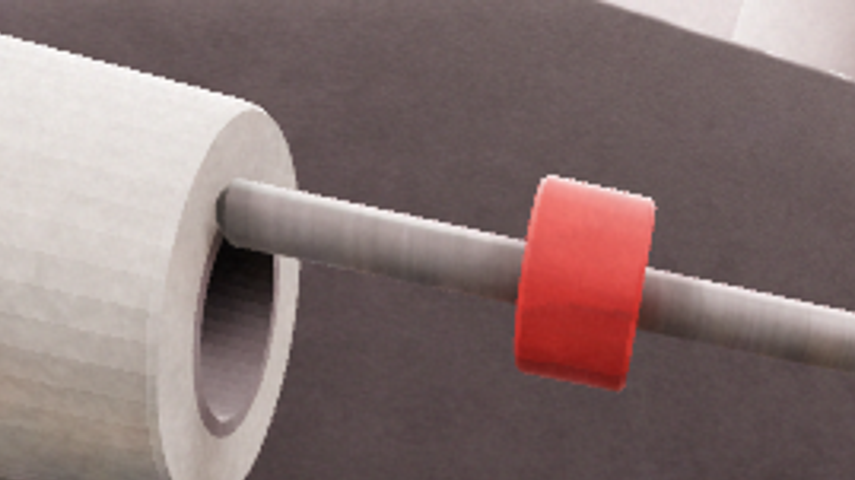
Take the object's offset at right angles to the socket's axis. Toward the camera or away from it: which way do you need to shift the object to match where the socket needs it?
Away
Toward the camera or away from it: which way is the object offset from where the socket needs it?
Toward
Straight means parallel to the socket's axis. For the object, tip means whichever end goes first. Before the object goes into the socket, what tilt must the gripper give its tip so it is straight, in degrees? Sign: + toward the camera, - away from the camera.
+2°
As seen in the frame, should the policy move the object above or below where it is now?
Below
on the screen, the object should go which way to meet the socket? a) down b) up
a
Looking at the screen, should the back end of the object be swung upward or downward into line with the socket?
downward
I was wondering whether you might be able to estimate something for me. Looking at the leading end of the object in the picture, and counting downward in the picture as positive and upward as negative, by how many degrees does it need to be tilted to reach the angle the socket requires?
-2°
